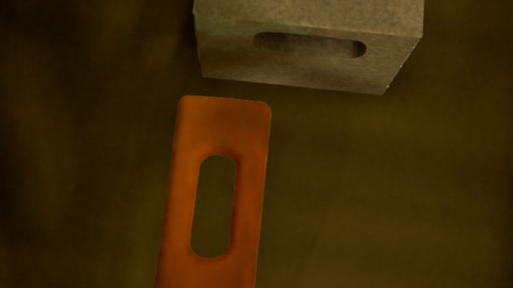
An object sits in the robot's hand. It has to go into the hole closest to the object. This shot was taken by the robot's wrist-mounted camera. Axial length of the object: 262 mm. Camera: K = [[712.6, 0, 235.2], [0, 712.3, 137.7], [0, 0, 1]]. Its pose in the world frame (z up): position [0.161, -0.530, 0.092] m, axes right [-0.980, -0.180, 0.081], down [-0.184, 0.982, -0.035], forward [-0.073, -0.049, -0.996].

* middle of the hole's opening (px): (309, 45)
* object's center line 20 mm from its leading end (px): (217, 173)
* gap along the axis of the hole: 17 mm
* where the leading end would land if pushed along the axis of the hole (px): (232, 36)
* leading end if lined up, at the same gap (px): (303, 109)

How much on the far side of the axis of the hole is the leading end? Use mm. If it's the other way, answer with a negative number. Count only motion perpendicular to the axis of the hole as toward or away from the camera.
-1

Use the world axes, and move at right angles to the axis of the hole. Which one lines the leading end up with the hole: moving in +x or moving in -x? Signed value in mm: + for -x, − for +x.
+19

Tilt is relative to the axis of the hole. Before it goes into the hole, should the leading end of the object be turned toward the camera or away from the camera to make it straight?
toward

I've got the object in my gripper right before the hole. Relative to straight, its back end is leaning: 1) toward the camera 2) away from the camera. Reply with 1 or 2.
1

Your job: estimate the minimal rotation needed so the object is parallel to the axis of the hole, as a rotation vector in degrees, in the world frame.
[-16, -1, 1]

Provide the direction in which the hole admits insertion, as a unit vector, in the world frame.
[0.06, -0.98, -0.20]

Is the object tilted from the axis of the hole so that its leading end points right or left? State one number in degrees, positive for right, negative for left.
-0.8

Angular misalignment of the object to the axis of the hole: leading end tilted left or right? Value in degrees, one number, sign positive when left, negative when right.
+0.8
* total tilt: 15.8°
